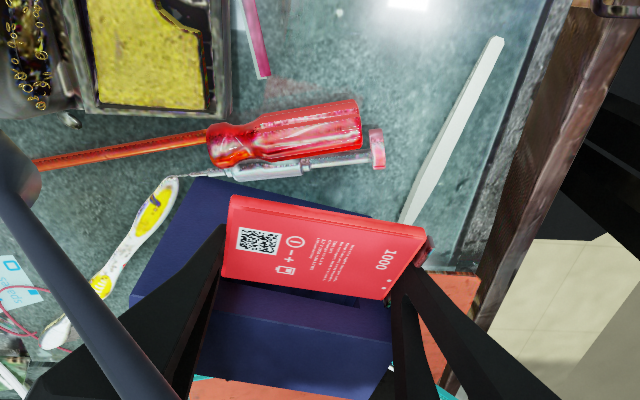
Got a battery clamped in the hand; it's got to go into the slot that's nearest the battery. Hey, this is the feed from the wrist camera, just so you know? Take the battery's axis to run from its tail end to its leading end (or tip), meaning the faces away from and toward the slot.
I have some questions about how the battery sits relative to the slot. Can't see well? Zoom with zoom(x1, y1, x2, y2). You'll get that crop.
zoom(90, 10, 480, 400)
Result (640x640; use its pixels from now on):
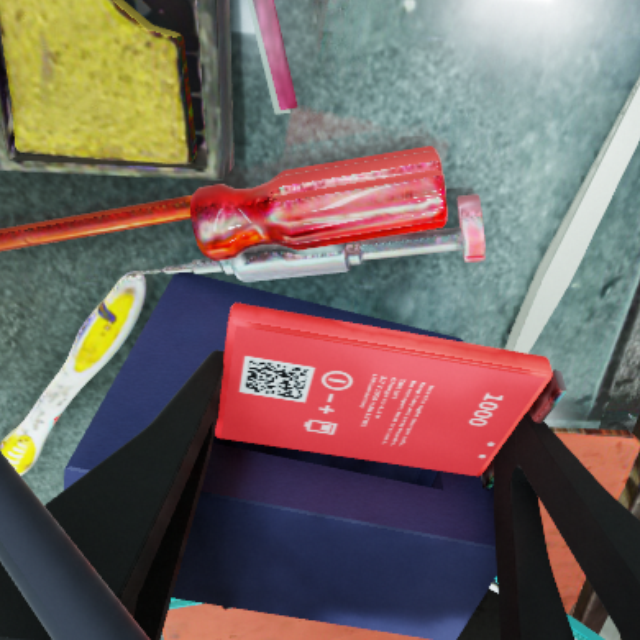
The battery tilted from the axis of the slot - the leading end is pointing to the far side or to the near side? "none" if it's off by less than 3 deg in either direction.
Far side
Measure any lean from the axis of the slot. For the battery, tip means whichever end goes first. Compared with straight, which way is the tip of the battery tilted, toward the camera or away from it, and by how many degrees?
Away from the camera, 13°
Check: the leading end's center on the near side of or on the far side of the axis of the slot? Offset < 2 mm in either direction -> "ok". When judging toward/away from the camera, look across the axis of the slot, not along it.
Far side
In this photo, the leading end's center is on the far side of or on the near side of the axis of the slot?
Far side
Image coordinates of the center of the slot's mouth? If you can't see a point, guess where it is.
(304, 446)
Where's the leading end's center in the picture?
(357, 453)
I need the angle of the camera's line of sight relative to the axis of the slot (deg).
46 deg
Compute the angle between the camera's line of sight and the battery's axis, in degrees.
34 deg
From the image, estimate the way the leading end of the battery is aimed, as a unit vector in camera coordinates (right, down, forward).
[-0.24, 0.69, 0.69]
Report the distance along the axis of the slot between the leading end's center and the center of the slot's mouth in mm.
1 mm
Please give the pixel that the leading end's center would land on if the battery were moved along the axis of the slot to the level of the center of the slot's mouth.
(356, 456)
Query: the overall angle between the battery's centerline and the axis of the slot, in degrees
13 deg
